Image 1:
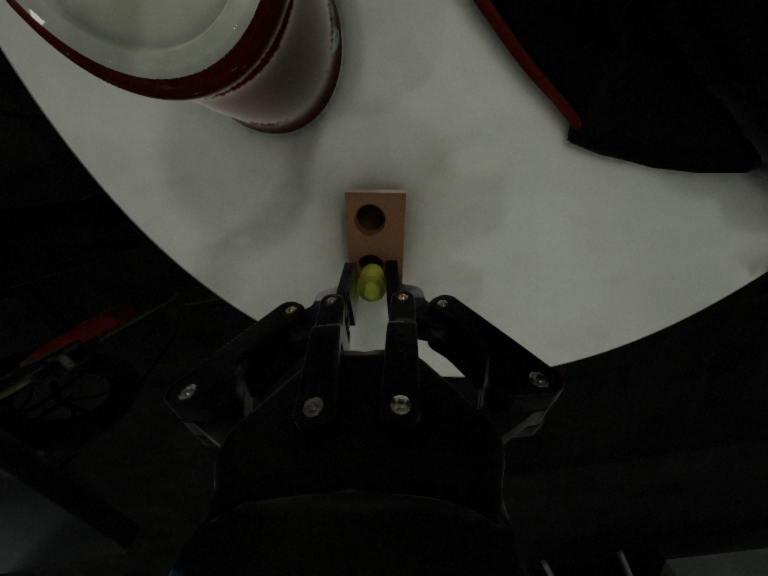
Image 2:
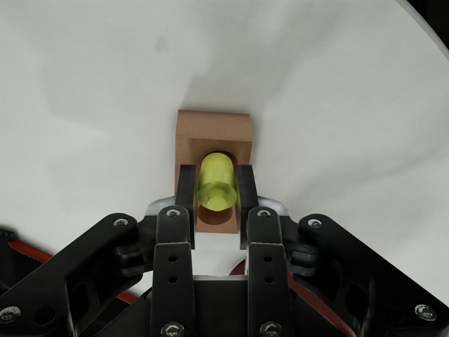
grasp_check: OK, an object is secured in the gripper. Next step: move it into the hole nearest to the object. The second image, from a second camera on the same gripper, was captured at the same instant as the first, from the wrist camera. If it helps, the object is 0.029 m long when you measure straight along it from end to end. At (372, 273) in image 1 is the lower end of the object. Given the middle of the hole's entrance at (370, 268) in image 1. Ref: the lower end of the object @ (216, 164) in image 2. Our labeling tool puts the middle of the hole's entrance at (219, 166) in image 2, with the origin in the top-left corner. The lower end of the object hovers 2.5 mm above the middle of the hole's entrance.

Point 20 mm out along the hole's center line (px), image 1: (368, 279)
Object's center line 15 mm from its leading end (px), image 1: (371, 282)
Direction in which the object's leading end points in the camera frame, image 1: [-0.01, -0.44, 0.90]
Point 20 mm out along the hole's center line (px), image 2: (220, 192)
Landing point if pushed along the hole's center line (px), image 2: (216, 161)
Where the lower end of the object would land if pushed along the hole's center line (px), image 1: (372, 272)

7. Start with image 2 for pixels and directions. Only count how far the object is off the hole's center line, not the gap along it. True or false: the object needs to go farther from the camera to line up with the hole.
True

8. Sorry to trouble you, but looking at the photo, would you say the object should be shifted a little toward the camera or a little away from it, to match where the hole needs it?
away

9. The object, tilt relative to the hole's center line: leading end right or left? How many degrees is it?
0°

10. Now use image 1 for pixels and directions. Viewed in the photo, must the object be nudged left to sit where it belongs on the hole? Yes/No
Yes
